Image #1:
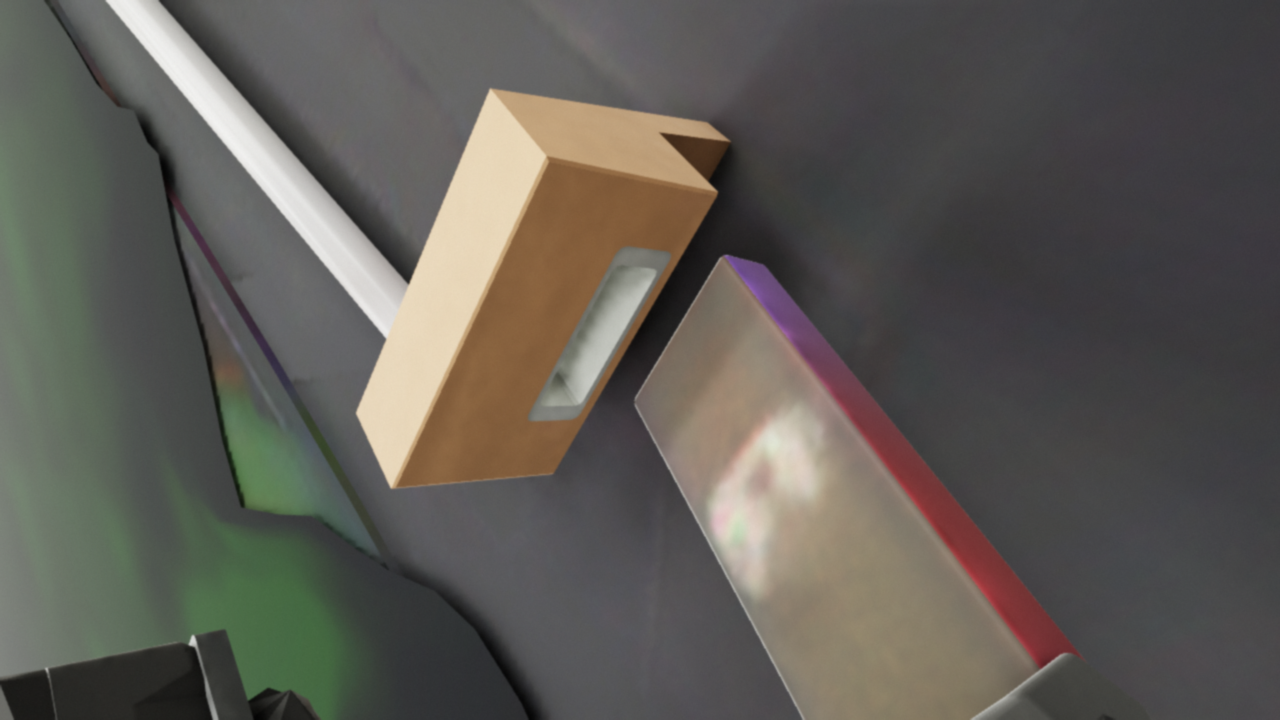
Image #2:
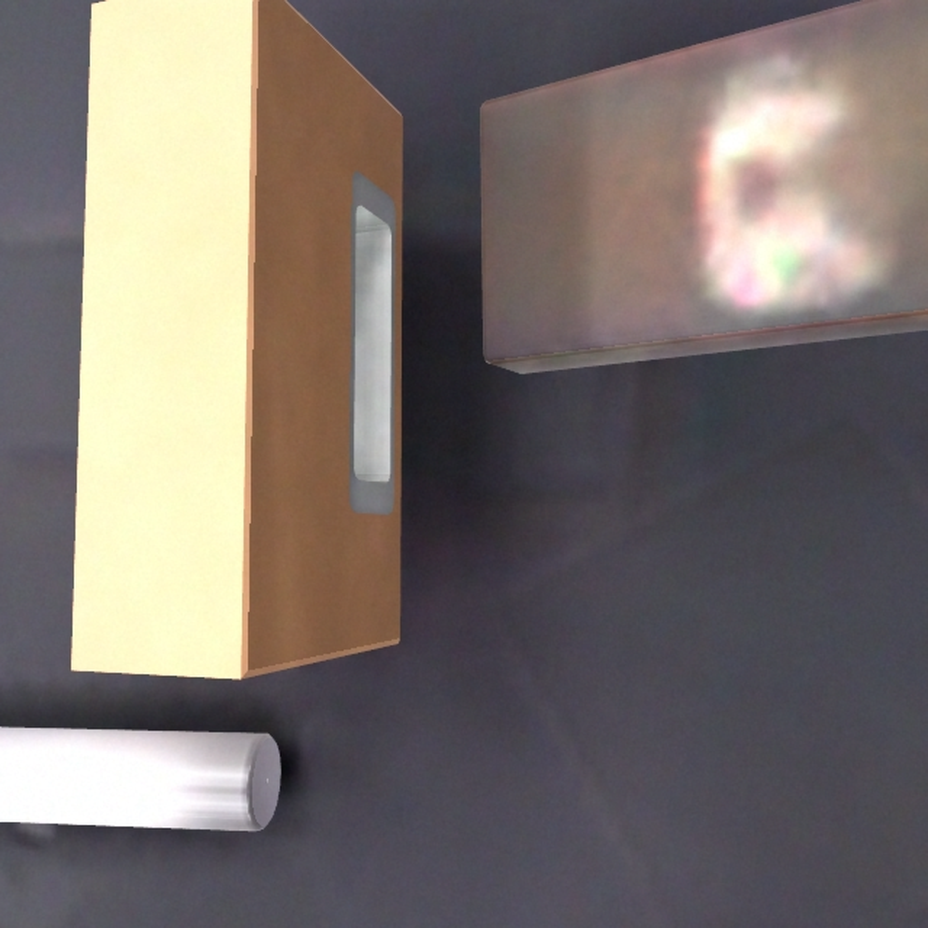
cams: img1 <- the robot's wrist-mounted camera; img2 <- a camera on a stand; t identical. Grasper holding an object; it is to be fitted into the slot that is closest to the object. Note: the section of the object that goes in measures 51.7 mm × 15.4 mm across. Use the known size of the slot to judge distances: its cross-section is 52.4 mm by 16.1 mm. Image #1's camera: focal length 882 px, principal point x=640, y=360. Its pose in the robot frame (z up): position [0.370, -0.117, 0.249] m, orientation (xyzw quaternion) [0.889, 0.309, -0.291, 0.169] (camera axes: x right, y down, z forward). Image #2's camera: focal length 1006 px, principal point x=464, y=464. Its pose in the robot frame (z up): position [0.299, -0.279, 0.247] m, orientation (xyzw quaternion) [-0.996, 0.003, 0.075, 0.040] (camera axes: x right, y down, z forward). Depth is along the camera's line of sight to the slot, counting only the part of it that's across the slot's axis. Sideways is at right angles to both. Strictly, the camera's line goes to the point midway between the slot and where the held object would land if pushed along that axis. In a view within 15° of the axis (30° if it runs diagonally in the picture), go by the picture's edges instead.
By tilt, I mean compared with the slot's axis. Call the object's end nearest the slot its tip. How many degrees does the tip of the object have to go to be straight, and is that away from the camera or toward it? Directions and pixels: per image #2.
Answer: 10°, toward the camera

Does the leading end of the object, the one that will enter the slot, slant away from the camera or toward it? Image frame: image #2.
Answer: away

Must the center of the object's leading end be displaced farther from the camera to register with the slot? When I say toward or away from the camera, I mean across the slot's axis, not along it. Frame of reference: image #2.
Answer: No

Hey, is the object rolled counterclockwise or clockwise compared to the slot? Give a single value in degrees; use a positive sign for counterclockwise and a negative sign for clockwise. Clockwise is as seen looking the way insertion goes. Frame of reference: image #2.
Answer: 0

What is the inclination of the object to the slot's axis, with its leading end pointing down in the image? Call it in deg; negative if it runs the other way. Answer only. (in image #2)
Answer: 3

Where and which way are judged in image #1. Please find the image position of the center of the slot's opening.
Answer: x=596, y=339

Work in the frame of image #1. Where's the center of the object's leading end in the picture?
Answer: x=695, y=333

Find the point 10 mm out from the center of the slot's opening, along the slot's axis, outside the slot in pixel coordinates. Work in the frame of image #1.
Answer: x=613, y=362

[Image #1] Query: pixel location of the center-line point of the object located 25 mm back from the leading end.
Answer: x=735, y=395

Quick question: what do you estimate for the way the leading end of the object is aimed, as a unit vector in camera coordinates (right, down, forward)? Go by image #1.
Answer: [-0.36, -0.64, 0.68]

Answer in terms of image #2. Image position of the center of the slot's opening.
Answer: x=373, y=346

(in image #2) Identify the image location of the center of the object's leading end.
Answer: x=496, y=240

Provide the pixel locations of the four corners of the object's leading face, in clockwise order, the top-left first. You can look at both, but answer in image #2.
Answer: x=476, y=100, x=512, y=128, x=514, y=374, x=477, y=362

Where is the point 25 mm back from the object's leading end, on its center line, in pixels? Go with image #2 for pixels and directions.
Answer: x=615, y=218

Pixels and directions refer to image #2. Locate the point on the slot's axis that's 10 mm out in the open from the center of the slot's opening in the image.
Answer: x=421, y=343

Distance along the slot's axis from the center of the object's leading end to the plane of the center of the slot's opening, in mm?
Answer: 22.1 mm

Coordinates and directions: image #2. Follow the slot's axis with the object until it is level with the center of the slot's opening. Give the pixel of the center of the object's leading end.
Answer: x=393, y=251

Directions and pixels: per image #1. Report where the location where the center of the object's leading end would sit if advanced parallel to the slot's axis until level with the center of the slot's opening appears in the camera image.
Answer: x=653, y=283

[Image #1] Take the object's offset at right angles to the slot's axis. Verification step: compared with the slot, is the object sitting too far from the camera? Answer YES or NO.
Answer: NO

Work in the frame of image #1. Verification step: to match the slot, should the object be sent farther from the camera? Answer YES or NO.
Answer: YES

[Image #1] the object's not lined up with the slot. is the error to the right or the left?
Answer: to the right

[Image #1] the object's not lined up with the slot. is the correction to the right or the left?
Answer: to the left
